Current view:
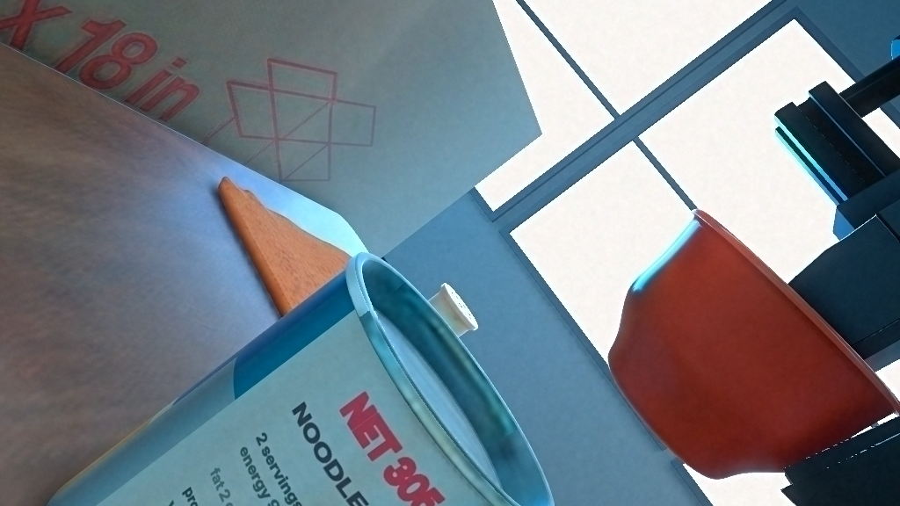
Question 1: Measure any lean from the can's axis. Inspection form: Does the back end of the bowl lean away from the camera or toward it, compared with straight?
The back end leans 8° toward the camera.

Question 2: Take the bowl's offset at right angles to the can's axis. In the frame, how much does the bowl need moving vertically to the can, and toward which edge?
27.3 mm, toward the top edge

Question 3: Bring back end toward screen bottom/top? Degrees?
Toward screen bottom, 5°

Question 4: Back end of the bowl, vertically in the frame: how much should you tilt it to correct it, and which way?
5°, down

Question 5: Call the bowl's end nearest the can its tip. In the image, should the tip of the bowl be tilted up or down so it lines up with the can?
up

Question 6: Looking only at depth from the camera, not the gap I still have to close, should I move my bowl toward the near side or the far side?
Toward the far side.
